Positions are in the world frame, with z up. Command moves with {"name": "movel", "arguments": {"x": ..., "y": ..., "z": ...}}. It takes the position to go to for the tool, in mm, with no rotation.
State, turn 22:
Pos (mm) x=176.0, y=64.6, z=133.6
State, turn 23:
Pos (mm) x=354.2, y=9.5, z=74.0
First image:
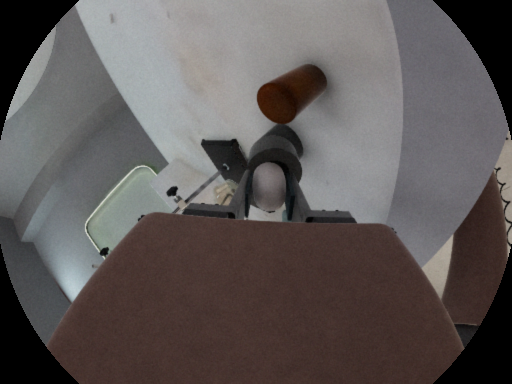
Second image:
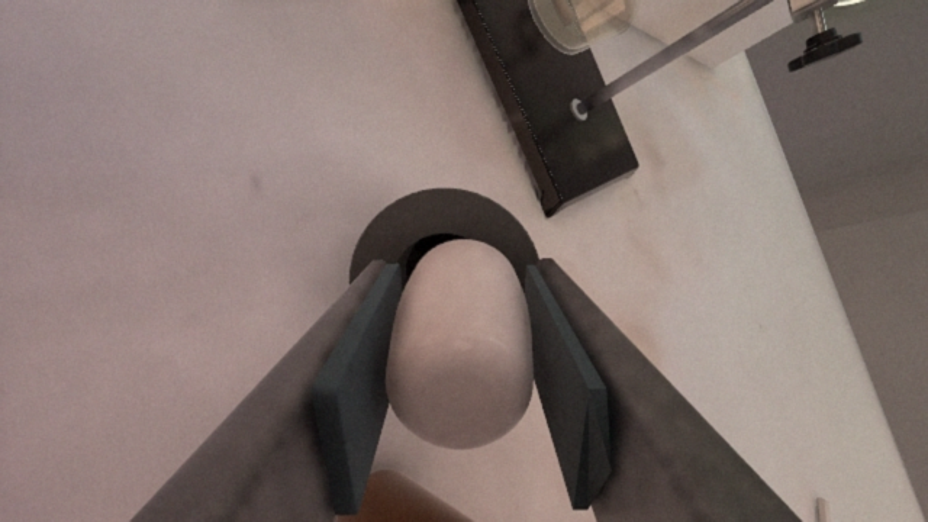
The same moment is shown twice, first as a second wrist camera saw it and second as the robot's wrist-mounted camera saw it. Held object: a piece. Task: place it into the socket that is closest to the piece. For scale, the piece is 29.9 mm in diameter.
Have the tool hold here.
{"name": "movel", "arguments": {"x": 354.2, "y": 9.5, "z": 74.0}}
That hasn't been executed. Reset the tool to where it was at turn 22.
{"name": "movel", "arguments": {"x": 176.0, "y": 64.6, "z": 133.6}}
